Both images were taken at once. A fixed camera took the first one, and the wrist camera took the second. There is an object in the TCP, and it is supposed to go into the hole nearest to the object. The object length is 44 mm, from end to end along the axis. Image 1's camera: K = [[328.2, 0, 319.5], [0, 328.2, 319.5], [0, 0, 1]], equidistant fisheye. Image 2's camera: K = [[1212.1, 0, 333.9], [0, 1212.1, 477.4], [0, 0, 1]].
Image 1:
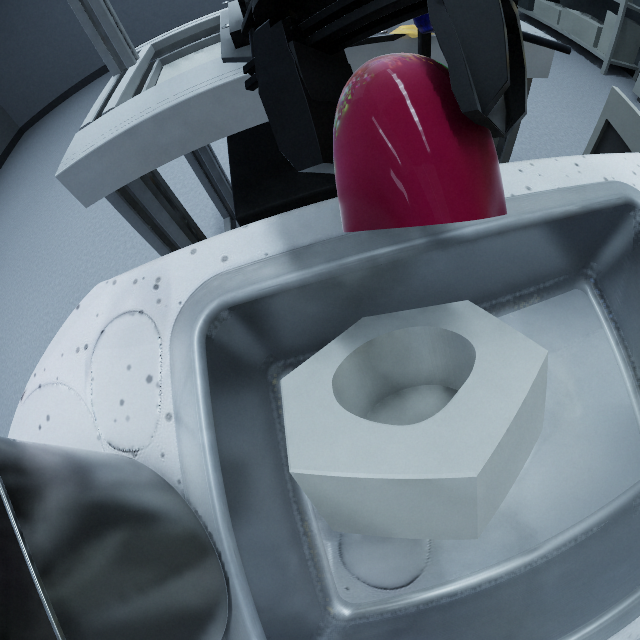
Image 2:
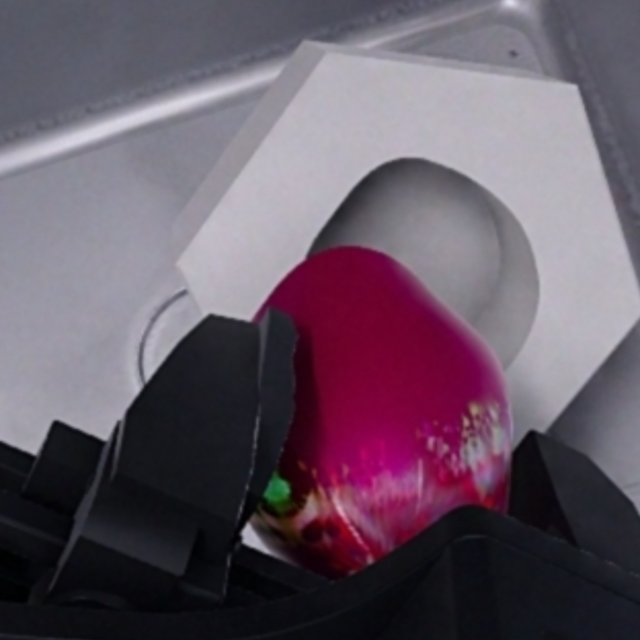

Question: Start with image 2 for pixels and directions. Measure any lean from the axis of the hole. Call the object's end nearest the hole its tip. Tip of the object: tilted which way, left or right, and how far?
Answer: 8° to the right

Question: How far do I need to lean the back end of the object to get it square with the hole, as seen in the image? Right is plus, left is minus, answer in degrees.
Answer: 8°

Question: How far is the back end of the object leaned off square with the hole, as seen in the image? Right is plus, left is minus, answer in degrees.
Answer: -8°

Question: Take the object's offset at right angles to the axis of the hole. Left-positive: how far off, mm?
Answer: 16.0 mm

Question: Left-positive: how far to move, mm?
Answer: -16.0 mm

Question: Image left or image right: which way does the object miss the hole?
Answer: Image left

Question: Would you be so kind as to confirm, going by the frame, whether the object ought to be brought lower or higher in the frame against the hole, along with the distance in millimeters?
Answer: Higher, 4.0 mm

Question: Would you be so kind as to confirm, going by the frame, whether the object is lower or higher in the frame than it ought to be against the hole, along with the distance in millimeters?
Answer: Lower, 4.0 mm

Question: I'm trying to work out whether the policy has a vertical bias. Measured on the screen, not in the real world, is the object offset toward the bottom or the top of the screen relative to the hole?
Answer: Bottom

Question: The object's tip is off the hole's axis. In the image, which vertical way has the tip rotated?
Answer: Up

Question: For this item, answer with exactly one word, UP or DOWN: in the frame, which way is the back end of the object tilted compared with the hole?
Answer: DOWN

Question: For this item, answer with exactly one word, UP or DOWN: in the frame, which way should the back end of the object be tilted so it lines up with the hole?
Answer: UP
